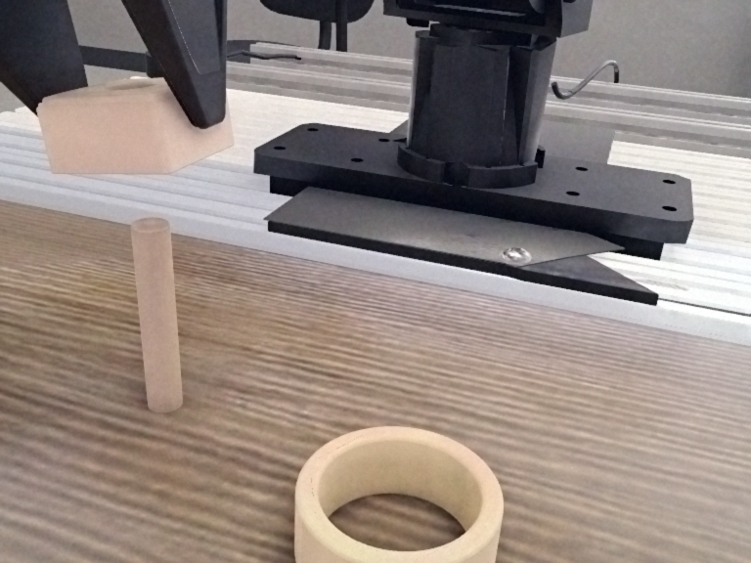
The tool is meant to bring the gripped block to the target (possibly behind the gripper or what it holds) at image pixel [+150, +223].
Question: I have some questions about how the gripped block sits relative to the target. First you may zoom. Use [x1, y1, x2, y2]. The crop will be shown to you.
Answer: [0, 40, 320, 360]
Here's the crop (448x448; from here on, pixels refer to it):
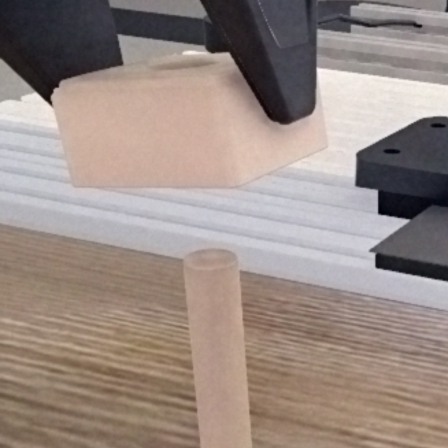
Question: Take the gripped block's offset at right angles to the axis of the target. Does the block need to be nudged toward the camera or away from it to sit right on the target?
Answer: Toward it
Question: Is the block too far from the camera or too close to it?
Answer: Too far from the camera, by 2 mm.
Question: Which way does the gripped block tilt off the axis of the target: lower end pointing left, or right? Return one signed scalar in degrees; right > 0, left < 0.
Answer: 6.2
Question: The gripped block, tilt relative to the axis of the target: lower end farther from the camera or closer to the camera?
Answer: closer
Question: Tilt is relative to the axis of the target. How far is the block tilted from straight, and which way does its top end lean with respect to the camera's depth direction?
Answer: 6.2 degrees, top end away from the camera
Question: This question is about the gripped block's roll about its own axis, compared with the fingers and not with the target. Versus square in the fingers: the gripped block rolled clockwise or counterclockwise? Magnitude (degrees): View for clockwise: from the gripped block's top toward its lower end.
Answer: clockwise, 9.8°
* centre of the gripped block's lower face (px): (206, 165)
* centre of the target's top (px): (210, 257)
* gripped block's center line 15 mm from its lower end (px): (188, 69)
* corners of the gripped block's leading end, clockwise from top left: (67, 188), (183, 147), (334, 145), (235, 189)
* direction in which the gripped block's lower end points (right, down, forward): [0.08, 0.93, 0.37]
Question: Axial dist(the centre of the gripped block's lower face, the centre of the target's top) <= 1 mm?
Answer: no
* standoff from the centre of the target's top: 15 mm
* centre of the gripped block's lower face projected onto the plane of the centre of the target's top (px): (213, 252)
